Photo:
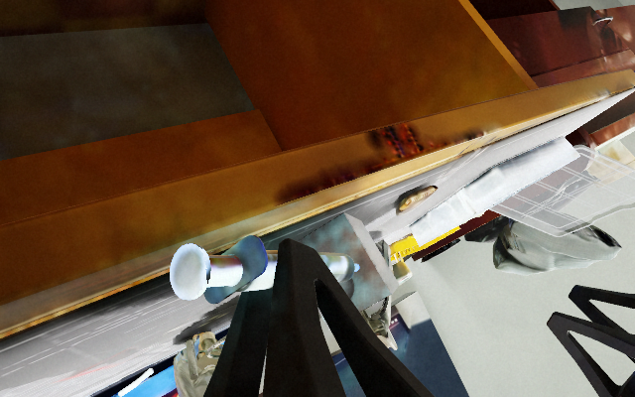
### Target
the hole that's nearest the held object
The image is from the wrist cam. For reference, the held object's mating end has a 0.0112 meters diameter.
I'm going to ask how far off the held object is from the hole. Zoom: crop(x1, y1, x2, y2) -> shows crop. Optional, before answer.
crop(300, 200, 410, 310)
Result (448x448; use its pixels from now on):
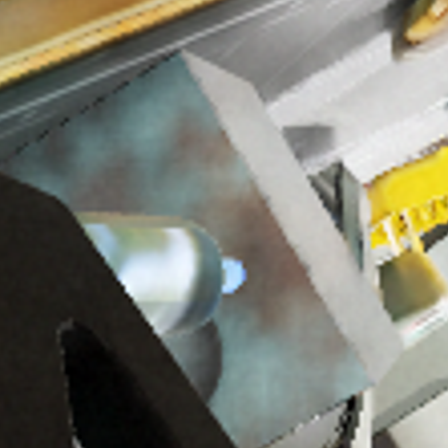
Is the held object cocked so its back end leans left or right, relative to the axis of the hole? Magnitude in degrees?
Left, 16 degrees
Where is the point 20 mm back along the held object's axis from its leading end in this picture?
(134, 276)
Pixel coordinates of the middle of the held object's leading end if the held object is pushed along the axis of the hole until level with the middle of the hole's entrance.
(241, 271)
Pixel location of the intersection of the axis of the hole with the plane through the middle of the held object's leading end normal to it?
(140, 360)
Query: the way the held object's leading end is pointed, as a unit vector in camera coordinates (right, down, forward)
[0.54, 0.14, 0.83]
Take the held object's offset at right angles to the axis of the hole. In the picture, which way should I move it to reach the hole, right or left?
left
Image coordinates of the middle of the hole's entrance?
(154, 355)
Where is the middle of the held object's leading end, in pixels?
(230, 273)
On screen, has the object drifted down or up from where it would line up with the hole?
Up
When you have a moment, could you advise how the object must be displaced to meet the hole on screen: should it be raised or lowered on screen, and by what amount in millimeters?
Lowered, 9.0 mm
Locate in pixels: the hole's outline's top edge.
(153, 283)
